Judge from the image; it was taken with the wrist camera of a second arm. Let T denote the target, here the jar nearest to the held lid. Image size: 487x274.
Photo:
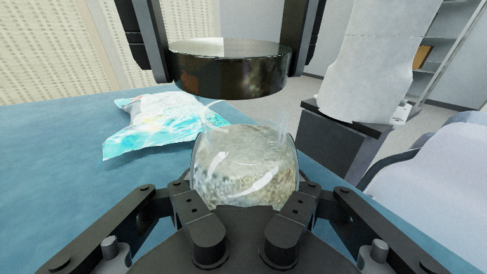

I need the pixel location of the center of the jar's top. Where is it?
(244,111)

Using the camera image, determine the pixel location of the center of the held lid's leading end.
(231,77)

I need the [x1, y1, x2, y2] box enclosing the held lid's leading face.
[174, 64, 286, 100]

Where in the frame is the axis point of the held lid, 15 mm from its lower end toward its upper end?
(231,49)

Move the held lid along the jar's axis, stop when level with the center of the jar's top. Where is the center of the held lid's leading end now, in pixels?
(232,112)

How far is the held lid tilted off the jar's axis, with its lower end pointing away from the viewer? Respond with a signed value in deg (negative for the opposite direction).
5

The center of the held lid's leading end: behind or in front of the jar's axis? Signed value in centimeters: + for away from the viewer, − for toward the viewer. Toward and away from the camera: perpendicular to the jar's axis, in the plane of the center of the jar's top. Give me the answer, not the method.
-0.15

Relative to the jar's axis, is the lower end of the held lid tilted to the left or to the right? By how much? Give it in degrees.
Left, 1°
